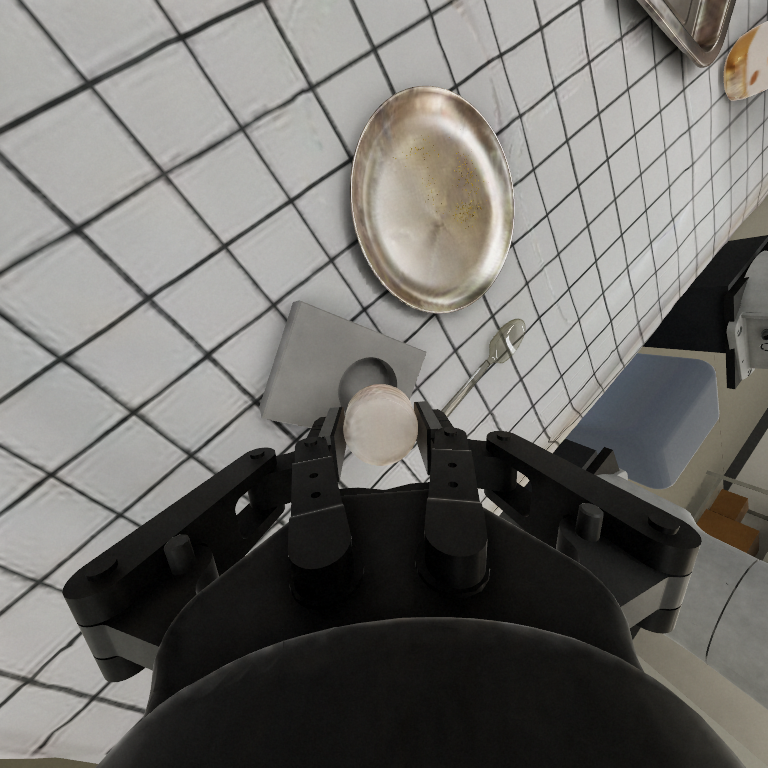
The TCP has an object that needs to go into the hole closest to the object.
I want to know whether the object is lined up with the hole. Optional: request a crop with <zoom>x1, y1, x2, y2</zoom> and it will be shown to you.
<zoom>320, 330, 460, 470</zoom>
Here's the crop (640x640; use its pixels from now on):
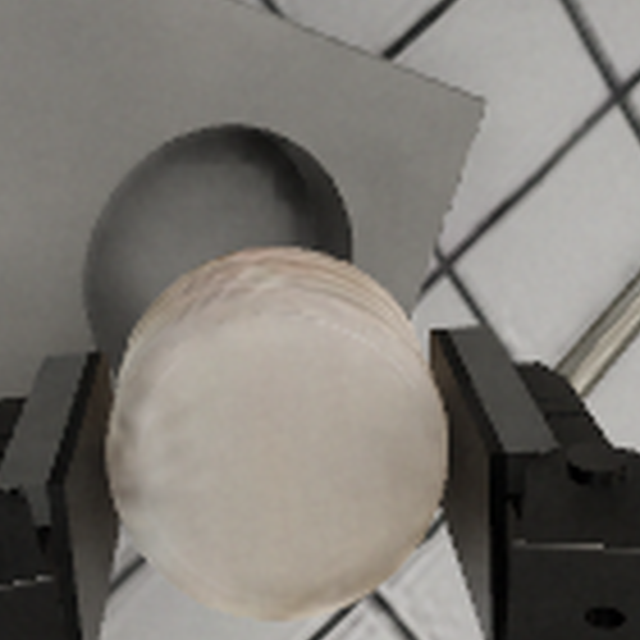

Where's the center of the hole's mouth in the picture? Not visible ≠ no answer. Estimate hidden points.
[225, 275]

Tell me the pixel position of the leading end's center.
[274, 400]

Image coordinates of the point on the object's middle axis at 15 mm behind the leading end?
[277, 454]

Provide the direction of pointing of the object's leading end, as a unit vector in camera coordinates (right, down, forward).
[-0.04, -0.29, 0.96]

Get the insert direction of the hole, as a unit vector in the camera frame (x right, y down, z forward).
[-0.43, -0.21, 0.88]

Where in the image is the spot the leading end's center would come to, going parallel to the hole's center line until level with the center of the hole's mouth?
[182, 332]

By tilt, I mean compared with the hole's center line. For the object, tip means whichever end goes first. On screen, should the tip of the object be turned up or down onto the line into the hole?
down

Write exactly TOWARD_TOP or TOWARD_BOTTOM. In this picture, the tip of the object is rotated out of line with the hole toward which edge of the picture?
TOWARD_TOP

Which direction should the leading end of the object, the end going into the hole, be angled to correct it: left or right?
left

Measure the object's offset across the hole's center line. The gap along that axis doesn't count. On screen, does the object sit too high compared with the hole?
No

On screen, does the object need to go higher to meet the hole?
Yes

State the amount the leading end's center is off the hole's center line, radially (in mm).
10.2

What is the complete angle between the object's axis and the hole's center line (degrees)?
24
